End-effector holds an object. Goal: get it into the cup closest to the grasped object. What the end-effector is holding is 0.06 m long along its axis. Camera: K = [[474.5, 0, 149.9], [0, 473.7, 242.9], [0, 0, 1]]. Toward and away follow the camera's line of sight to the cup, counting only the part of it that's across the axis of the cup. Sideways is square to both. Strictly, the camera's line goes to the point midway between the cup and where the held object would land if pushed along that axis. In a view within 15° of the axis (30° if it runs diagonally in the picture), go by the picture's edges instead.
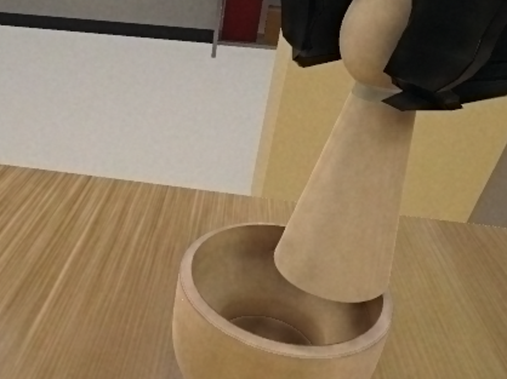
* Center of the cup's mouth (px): [283, 276]
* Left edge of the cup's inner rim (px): [196, 251]
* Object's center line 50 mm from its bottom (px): [404, 29]
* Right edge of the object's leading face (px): [388, 282]
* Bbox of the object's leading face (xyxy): [273, 236, 388, 303]
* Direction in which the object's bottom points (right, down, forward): [-0.04, 0.82, 0.57]
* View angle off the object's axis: 56°
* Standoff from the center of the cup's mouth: 2.8 mm
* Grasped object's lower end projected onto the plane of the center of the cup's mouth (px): [326, 276]
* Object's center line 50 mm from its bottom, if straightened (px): [407, 30]
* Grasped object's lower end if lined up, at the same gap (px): [286, 267]
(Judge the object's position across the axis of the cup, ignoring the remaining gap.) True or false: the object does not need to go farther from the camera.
True
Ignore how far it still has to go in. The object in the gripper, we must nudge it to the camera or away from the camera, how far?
To the camera, 4.9 mm.
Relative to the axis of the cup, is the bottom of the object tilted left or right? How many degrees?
0°
